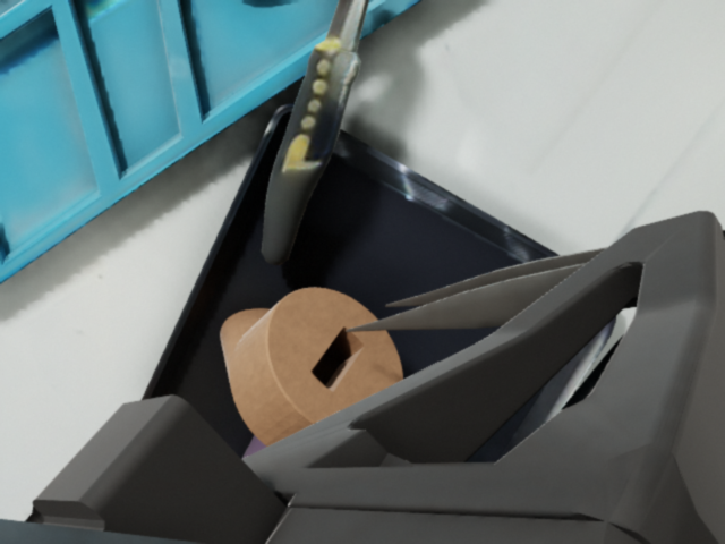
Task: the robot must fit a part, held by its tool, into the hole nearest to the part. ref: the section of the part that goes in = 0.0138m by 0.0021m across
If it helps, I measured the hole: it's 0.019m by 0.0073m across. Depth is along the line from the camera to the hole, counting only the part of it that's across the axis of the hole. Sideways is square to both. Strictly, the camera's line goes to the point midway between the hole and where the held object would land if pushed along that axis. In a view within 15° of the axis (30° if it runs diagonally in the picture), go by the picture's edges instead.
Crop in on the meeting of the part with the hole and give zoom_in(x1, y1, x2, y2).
zoom_in(250, 170, 560, 480)
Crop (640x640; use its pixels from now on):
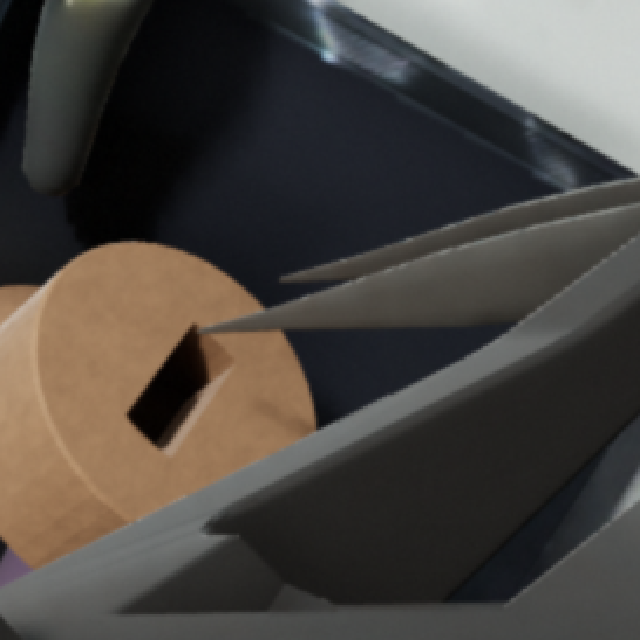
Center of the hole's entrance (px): [182, 388]
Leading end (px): [239, 305]
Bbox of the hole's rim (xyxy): [124, 320, 237, 459]
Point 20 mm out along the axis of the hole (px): [281, 311]
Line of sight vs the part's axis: 35 degrees
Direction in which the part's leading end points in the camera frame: [-0.57, 0.14, 0.81]
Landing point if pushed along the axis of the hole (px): [185, 349]
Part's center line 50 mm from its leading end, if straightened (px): [531, 72]
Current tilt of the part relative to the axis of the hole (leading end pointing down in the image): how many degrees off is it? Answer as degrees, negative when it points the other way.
-17
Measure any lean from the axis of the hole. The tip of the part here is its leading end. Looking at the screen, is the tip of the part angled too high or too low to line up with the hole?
Too high
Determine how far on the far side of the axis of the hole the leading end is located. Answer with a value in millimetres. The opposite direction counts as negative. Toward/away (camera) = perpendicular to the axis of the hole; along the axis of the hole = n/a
4.3
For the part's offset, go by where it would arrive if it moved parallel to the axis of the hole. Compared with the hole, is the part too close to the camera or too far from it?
Too far
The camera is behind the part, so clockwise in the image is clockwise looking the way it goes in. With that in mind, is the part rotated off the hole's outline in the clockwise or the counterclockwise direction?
It's rotated off in the clockwise direction.
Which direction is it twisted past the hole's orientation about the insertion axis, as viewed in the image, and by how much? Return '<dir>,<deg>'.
clockwise,15
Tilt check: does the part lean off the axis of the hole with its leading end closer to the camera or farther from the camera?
Farther
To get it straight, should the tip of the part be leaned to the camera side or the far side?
Lean it 15° to the camera side.
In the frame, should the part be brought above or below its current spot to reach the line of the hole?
Below
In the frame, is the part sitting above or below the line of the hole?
Above
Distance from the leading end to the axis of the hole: 5.5 mm
